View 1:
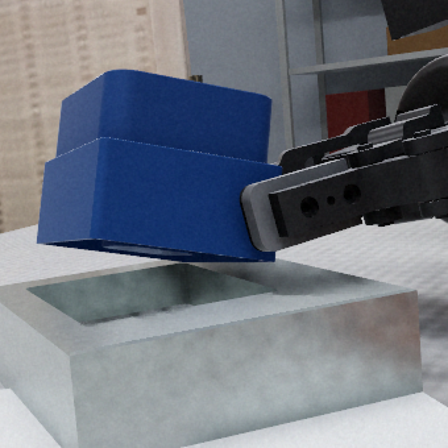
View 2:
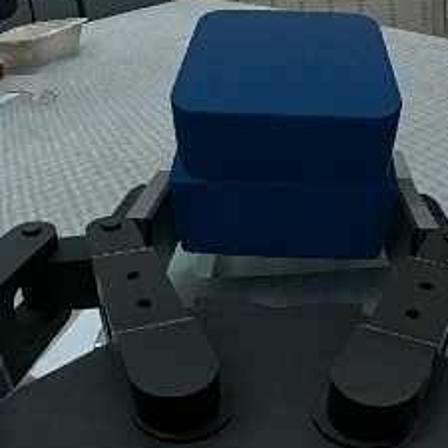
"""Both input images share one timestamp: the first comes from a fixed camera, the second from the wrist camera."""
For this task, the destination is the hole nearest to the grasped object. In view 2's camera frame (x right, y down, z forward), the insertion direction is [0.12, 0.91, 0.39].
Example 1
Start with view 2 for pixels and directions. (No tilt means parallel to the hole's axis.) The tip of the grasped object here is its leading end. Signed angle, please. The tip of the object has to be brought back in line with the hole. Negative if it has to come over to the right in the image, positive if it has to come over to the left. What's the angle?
-7°

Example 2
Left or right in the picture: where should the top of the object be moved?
Left

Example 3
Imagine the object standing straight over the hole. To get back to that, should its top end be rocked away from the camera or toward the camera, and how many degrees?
Away from the camera, 16 degrees.

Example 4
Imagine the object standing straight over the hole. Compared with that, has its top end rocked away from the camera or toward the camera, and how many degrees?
Toward the camera, 16 degrees.

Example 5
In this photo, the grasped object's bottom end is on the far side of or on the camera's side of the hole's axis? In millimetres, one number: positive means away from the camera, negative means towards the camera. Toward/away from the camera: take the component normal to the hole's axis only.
-1.3
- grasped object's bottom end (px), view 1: [146, 252]
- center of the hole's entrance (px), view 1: [141, 289]
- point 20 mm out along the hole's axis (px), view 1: [136, 233]
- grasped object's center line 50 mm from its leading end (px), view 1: [159, 112]
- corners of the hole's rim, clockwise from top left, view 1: [24, 288], [183, 262], [280, 290], [84, 325]
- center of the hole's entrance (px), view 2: [297, 214]
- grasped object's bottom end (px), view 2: [283, 186]
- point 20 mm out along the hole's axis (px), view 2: [292, 167]
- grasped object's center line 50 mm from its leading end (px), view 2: [287, 65]
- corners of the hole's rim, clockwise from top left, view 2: [220, 177], [376, 164], [404, 263], [191, 278]
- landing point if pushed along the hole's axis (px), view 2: [287, 217]
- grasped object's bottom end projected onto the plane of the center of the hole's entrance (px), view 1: [149, 290]
